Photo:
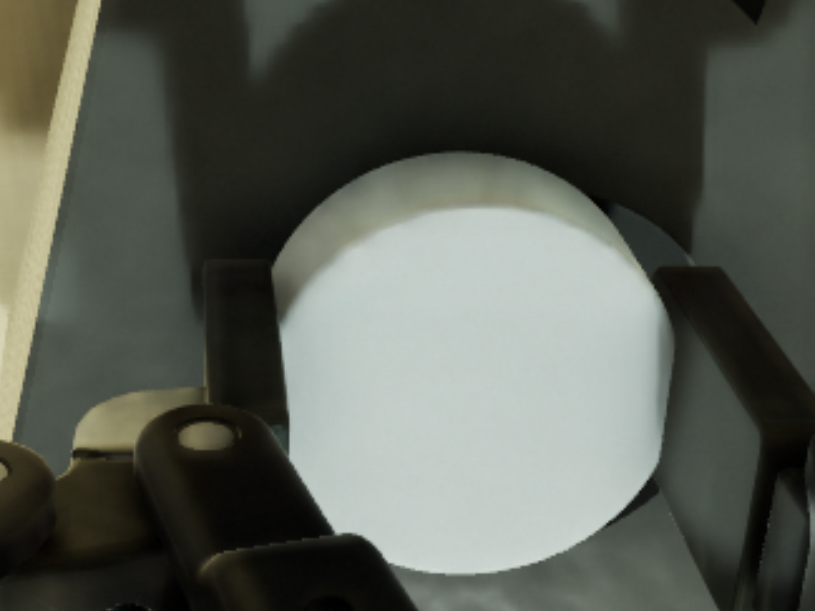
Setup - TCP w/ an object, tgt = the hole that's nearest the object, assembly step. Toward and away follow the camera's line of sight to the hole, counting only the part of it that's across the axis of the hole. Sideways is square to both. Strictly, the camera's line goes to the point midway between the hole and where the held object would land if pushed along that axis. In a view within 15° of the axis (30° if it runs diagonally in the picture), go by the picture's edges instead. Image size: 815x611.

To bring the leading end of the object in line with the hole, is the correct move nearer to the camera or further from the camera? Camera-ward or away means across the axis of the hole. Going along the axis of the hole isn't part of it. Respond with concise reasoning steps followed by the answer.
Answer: Leading end at [449, 333], hole at [518, 378]
Gap along the axis ≈ 1.6 mm
Pushed straight in, it lands at [447, 327]
Its miss has a component of 70.8 px nearer to the camera
Scale that way ≈ 7.57 px/mm
Offset = 70.8 / 7.57 = 9.4 mm
Answer: Further

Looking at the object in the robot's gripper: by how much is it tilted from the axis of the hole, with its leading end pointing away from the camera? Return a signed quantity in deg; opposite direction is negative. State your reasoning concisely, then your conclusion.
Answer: Leading end at [449, 333]
10 mm back along its center line: [461, 371]
If it were straight, that would be at [461, 373]
The difference has a component of 2.3 px nearer to the camera
At about 8.08 px/mm, that's 2.3 / 8.08 = 0.3 mm
Its tail end leans asin(0.3 / 10) = 2° that way, so its leading end points further from the camera
Answer: 2

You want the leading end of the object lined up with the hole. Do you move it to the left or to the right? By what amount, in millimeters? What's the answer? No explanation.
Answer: 5.7 mm right
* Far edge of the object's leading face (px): [506, 490]
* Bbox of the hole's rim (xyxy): [314, 188, 724, 549]
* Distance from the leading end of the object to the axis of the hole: 11.0 mm
